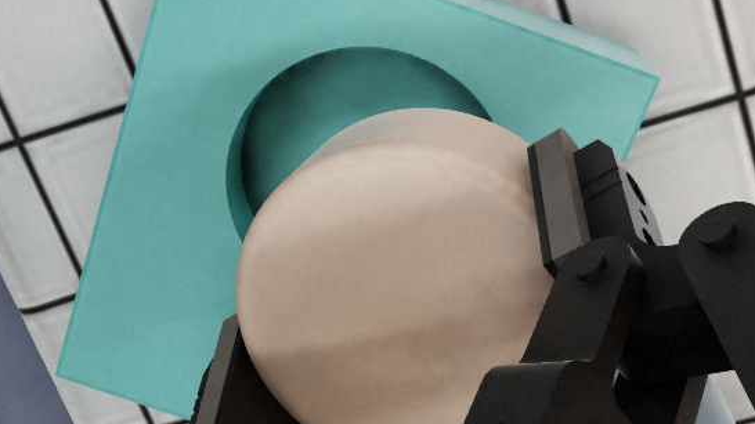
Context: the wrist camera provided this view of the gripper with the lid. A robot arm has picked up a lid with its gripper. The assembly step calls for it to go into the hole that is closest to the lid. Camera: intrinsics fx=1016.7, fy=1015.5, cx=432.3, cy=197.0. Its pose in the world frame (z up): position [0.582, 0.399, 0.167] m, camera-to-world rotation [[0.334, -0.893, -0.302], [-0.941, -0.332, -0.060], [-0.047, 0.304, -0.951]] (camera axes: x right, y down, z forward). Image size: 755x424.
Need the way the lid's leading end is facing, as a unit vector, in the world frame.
[0.07, -0.13, -0.99]
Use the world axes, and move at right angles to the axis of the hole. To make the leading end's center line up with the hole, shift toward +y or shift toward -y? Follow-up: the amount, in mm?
+y, 17.2 mm
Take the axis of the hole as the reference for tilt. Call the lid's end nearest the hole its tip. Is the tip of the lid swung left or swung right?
It's swung right.
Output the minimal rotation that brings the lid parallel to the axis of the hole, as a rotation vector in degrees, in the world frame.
[8, 4, 0]
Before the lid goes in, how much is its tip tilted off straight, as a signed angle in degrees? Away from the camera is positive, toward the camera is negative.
-3°
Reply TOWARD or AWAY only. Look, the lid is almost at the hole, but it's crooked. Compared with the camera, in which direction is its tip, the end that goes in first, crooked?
TOWARD
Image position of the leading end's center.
(432, 263)
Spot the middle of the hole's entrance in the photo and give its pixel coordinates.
(367, 188)
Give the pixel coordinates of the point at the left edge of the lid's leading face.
(281, 217)
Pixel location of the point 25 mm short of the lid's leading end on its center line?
(404, 317)
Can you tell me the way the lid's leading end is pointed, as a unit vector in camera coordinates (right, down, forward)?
[0.19, -0.32, 0.93]
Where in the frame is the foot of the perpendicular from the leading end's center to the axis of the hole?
(346, 247)
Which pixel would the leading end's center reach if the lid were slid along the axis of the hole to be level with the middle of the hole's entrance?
(439, 202)
